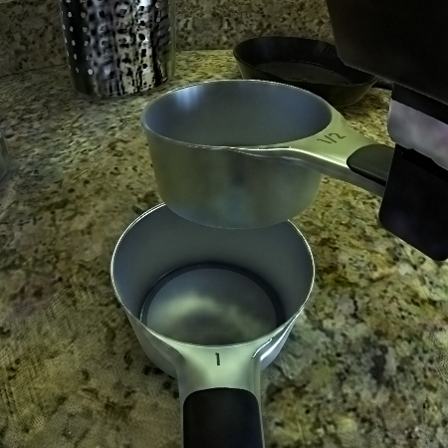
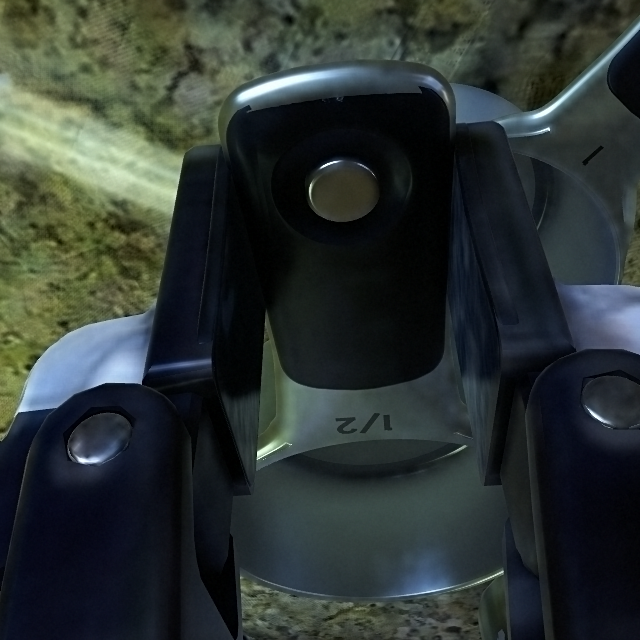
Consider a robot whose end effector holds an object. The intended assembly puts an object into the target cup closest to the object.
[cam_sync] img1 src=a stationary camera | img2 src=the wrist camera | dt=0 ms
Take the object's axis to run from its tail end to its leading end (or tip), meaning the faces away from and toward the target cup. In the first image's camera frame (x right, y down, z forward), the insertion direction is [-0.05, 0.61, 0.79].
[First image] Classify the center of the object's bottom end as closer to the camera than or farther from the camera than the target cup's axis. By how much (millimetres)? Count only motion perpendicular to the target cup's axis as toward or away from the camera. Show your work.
The first image: leading end at (238, 182), target cup at (213, 257)
The second image: leading end at (370, 400), target cup at (447, 299)
Let g be the gap along the axis, d the offset away from the first image's camera, and s the offset to the right in the first image
s ≈ 8.9 mm
In the first image it looks 31.5 mm out along the axis: 0.68 g + 0.74 d - 0.03 s = 31.5
In the second image it looks -23.2 mm across the axis (right is positive): -0.82 d - 0.57 s = -23.2
Solving: g = 22.7 mm, d = 22.1 mm
Final answer: farther, 22.1 mm
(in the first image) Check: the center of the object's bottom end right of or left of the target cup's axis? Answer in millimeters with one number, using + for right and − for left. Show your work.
Leading end at (238, 182), target cup at (213, 257)
Gap along the axis ≈ 22.9 mm
Pushed straight in, it lands at (235, 222)
Its miss has a component of 20.3 px right
Scale that way ≈ 2.29 px/mm
Offset = 20.3 / 2.29 = 8.9 mm
Final answer: +8.9
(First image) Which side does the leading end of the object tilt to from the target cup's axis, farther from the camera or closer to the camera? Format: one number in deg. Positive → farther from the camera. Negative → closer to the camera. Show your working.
If it were straight, the object would be seen about 53° from end-on
It's seen about 59° from end-on
Its tail end leans 59 - 53 = 6° farther from the camera, so its leading end points closer to the camera
Final answer: -6
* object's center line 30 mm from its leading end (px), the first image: (238, 116)
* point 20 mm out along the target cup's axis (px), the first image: (214, 221)
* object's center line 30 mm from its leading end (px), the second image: (379, 515)
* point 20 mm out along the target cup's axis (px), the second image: (460, 354)
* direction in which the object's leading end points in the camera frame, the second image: [-0.02, -0.73, 0.68]
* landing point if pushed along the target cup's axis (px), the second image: (363, 335)
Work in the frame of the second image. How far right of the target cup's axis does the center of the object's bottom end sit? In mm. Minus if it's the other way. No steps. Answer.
-22.6
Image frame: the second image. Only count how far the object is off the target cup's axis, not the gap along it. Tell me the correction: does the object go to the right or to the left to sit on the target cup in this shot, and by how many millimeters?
To the right, 22.6 millimeters
